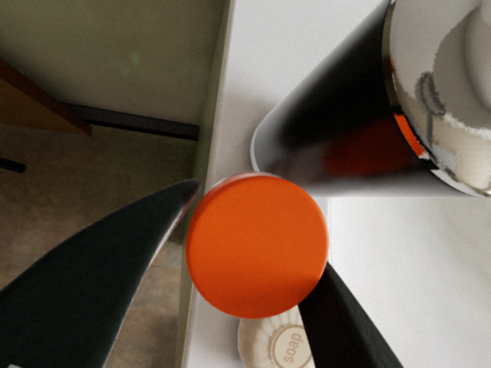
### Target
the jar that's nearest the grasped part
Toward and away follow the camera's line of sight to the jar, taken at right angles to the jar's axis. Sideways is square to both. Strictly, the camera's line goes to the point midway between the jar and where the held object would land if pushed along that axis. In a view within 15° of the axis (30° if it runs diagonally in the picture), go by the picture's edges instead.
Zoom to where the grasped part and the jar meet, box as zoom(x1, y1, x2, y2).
zoom(80, 50, 350, 320)
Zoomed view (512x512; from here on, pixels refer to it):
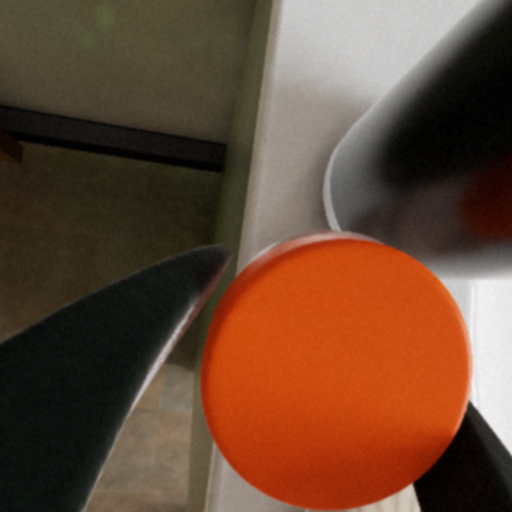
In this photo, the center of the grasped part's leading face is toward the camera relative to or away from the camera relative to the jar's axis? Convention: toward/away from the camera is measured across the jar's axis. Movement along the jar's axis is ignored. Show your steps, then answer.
Leading end at (327, 353), jar at (341, 325)
Gap along the axis ≈ 16.1 mm
Pushed straight on, it lands at (311, 344)
Its miss has a component of 19.7 px toward the camera
Scale that way ≈ 3.64 px/mm
Offset = 19.7 / 3.64 = 5.4 mm
Final answer: toward
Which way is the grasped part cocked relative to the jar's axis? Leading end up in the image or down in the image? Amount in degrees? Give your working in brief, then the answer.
Leading end at (327, 353)
10 mm back along its center line: (336, 367)
If it were straight, that would be at (339, 361)
The difference has a component of 7.5 px down in the image
At about 4.85 px/mm, that's 7.5 / 4.85 = 1.5 mm
Its rear end leans asin(1.5 / 10) = 9° that way, so its leading end points up in the image
Final answer: 9° up
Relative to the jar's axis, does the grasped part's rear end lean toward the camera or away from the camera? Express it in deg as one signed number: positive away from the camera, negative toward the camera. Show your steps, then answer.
Leading end at (327, 353)
10 mm back along its center line: (336, 367)
If it were straight, that would be at (339, 361)
The difference has a component of 0.2 px toward the camera
At about 4.55 px/mm, that's 0.2 / 4.55 = 0.0 mm
Its rear end leans asin(0.0 / 10) = 0° that way
Final answer: 0
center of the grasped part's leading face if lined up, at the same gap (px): (360, 331)
